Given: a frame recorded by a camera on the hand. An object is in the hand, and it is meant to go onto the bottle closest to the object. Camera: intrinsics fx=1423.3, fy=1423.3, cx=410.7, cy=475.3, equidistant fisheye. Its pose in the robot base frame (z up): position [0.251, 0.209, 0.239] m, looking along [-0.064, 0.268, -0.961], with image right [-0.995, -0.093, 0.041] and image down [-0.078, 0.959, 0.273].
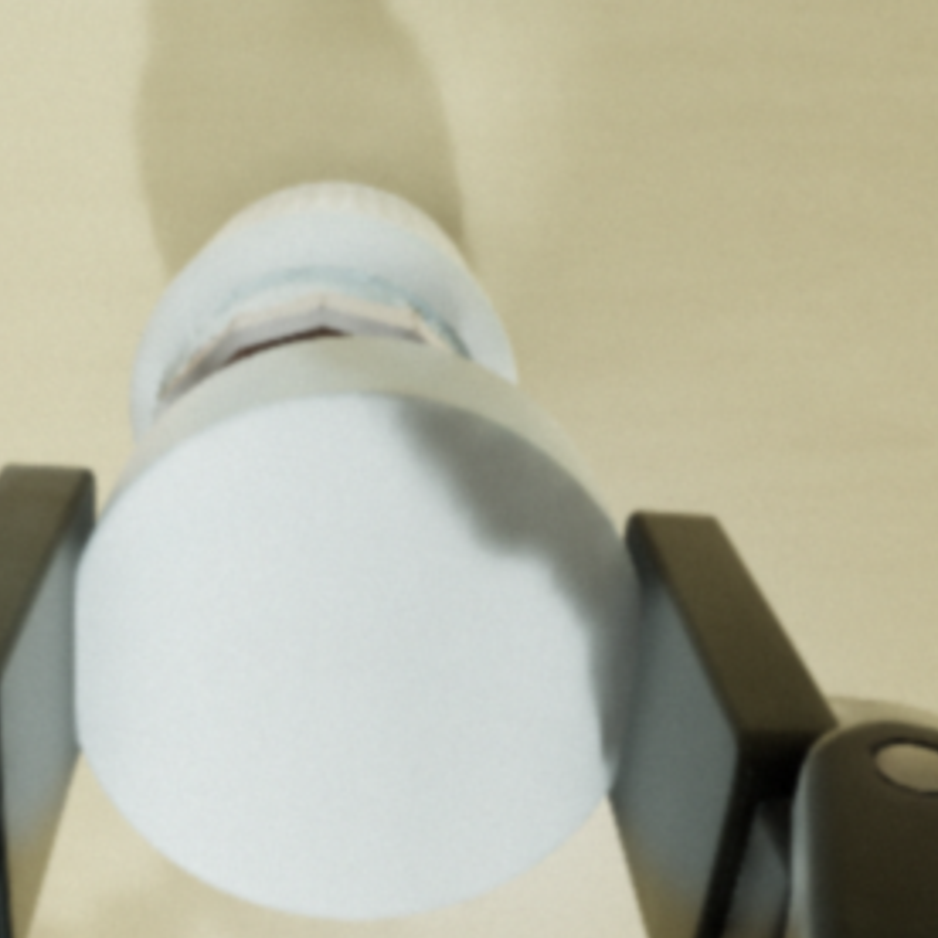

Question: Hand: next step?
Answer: Swing the object's back end 3° toward the viewer, pivoting on its leading end. Shift the object 3.2 mm to the left. Then push it straight on.

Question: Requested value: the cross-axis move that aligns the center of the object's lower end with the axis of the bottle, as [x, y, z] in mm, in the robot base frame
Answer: [3.2, 0.1, 0.0]

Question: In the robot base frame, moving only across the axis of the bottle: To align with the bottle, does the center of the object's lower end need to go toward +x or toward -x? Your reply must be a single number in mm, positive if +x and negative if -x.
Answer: 3.2

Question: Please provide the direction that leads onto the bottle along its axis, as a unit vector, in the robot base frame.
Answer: [0.00, 0.00, -1.00]

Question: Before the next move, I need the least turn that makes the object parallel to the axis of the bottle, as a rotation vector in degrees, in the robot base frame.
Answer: [3, 0, 0]

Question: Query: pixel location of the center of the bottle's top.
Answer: (324, 487)

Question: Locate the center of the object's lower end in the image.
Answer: (356, 592)

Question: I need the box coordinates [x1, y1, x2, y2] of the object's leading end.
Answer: [95, 334, 615, 815]

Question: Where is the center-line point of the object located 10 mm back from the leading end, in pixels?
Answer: (355, 643)

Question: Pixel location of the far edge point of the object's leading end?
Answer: (350, 816)

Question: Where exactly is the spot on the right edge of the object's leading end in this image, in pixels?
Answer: (616, 598)

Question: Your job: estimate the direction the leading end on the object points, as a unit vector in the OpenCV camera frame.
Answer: [-0.03, -0.32, 0.95]

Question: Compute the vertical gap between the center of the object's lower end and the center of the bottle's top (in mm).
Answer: 30.7

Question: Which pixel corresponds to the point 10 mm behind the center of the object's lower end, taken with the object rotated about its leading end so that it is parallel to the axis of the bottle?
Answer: (357, 637)

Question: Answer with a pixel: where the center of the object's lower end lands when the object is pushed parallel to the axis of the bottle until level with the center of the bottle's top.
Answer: (355, 489)
